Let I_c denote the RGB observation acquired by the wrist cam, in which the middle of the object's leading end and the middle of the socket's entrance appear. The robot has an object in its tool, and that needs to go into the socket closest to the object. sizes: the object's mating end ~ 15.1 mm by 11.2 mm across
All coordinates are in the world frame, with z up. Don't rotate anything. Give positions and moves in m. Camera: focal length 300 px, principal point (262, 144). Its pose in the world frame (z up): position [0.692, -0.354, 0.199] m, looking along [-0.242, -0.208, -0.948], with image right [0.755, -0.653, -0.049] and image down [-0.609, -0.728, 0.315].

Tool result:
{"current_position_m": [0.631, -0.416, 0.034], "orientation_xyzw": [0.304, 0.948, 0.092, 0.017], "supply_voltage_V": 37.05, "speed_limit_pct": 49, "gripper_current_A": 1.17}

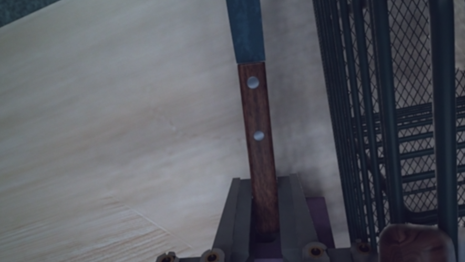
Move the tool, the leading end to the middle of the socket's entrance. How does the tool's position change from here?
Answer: [-0.005, 0.002, 0.003]
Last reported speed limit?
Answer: 49%
